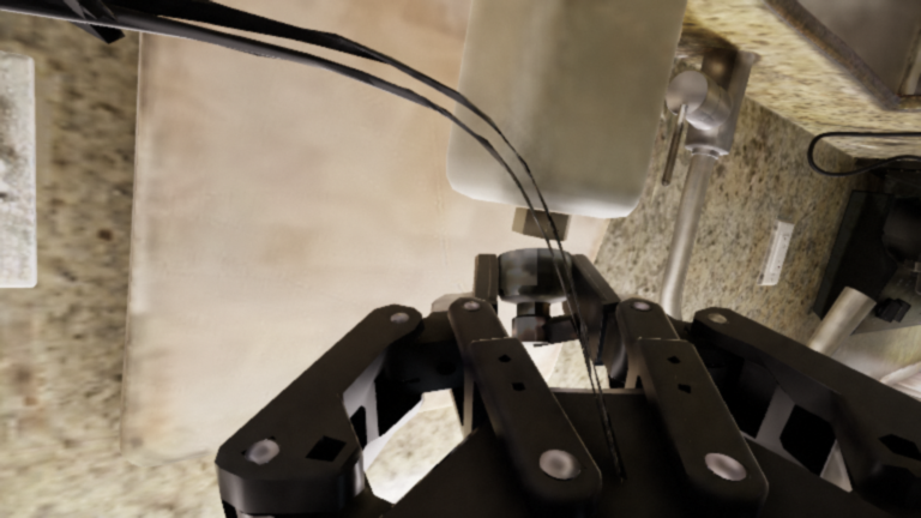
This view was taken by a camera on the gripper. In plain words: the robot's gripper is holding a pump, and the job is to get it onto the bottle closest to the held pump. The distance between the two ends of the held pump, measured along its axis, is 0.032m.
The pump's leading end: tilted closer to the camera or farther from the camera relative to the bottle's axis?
Farther
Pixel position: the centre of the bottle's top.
(538, 235)
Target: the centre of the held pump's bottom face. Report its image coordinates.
(533, 255)
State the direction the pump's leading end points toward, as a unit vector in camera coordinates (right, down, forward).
[0.05, -0.97, 0.23]
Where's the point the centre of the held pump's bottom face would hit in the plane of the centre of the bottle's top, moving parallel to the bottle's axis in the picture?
(537, 236)
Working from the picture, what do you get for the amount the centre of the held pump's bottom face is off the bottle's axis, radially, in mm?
3.6 mm
